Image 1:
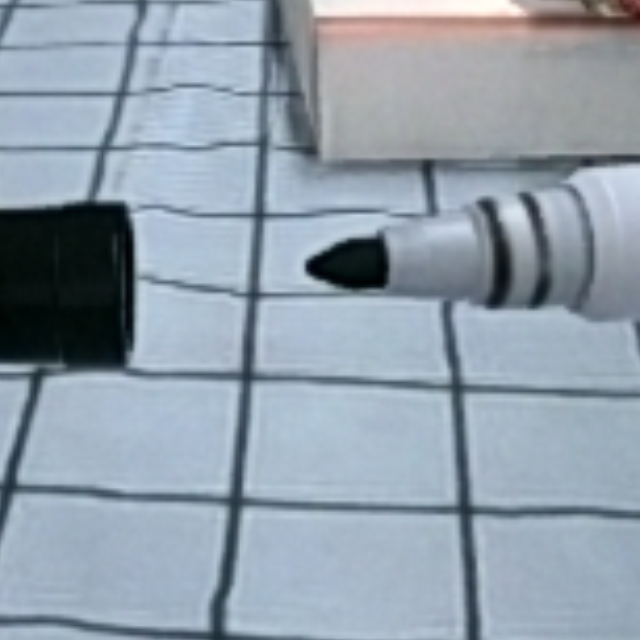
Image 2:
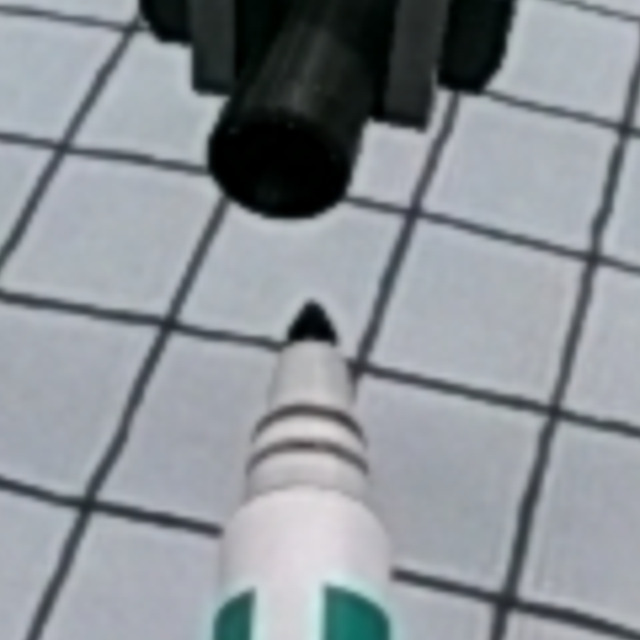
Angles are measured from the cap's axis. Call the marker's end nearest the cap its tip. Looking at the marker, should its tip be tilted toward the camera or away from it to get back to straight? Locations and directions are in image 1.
away
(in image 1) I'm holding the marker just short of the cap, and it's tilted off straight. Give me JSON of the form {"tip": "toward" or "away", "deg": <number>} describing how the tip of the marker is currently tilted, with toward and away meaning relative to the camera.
{"tip": "toward", "deg": 11}
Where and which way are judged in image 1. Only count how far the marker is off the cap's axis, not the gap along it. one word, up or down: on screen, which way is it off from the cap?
up
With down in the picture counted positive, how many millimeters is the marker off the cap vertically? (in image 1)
-1 mm
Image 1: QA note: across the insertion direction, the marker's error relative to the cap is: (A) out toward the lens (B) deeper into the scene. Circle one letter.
B
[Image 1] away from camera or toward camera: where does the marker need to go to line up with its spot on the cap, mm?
toward camera, 8 mm
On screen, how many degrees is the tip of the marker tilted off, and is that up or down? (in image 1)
3°, down
